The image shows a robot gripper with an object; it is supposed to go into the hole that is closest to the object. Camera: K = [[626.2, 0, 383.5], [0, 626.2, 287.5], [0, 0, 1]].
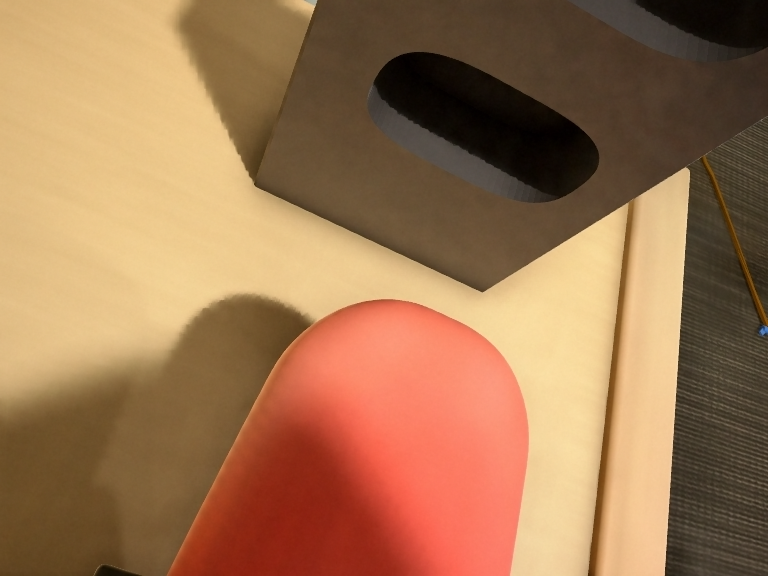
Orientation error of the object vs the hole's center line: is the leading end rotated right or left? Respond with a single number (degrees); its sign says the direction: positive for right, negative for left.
1
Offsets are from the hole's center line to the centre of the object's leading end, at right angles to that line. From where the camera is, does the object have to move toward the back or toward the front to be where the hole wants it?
back
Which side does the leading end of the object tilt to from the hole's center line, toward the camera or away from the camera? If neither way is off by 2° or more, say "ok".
ok
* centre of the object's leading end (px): (429, 321)
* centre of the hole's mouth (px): (480, 135)
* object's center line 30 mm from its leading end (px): (357, 544)
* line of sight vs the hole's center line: 50°
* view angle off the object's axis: 68°
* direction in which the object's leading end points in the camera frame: [0.31, -0.86, 0.40]
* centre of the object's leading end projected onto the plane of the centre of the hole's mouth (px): (488, 124)
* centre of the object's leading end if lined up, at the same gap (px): (421, 327)
